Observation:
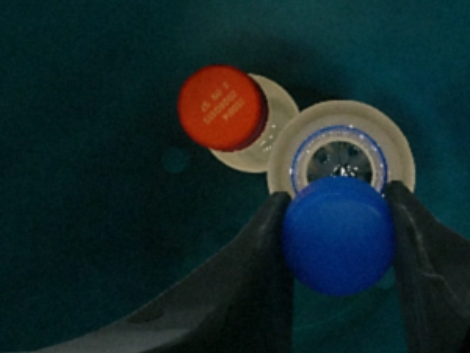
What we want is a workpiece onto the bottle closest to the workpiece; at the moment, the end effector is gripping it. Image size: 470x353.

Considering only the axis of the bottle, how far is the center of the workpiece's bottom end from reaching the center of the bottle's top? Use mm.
Hard to tell when looking along the axis: probably 0 to 9 mm. A side view would settle it.
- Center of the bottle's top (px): [338, 173]
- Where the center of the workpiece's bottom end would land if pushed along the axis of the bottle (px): [339, 226]
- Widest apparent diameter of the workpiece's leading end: 109 px
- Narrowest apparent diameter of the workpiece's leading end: 103 px
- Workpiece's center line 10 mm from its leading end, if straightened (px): [338, 232]
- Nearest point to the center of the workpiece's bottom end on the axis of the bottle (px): [338, 173]
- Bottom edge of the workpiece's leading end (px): [338, 278]
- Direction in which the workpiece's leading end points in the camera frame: [-0.04, -0.27, 0.96]
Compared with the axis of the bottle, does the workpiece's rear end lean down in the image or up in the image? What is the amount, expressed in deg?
13 degrees down
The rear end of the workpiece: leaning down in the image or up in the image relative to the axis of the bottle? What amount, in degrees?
13 degrees down
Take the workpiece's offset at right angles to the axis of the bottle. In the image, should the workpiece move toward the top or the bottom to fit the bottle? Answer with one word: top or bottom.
top
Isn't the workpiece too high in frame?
No
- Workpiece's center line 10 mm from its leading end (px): [339, 241]
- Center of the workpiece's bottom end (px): [338, 228]
